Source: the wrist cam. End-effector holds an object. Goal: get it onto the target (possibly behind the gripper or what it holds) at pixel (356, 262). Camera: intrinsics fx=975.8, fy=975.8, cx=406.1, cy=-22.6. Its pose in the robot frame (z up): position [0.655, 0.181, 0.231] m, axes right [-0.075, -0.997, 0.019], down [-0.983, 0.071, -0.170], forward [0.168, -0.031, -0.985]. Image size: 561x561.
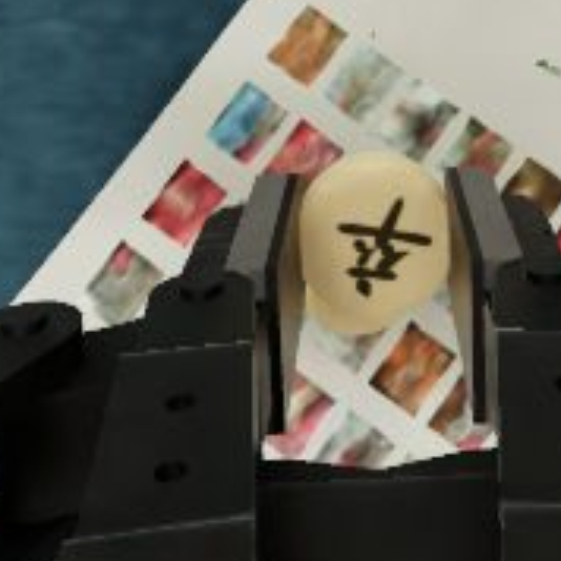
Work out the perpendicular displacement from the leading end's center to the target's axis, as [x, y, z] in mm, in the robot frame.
[-7.9, 4.0, 0.0]
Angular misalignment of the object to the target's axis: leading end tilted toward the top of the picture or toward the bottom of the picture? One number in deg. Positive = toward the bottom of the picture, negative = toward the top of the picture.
-17
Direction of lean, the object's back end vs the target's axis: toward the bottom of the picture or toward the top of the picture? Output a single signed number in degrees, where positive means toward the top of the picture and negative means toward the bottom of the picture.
-17
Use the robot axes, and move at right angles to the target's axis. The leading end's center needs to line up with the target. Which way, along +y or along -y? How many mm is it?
4 mm +y
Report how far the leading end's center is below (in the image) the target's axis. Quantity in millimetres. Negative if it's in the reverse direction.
-8
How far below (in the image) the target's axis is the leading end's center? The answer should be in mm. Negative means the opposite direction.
-8
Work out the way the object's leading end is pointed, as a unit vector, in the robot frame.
[0.30, 0.00, -0.95]
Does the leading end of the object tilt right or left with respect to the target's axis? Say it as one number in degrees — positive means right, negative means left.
-1
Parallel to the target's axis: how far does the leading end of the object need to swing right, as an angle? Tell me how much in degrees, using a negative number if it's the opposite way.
1
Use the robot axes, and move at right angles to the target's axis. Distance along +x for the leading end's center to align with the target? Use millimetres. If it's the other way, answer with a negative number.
-8
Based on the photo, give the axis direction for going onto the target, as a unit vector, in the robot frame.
[0.00, 0.00, -1.00]
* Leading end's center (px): (374, 222)
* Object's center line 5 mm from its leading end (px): (374, 234)
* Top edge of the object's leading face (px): (375, 148)
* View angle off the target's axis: 7 degrees
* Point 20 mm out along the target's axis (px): (352, 277)
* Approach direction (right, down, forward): [-0.02, 0.17, 0.99]
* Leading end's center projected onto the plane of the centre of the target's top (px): (375, 216)
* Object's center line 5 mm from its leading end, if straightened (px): (374, 224)
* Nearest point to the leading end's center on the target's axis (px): (353, 273)
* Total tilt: 18 degrees
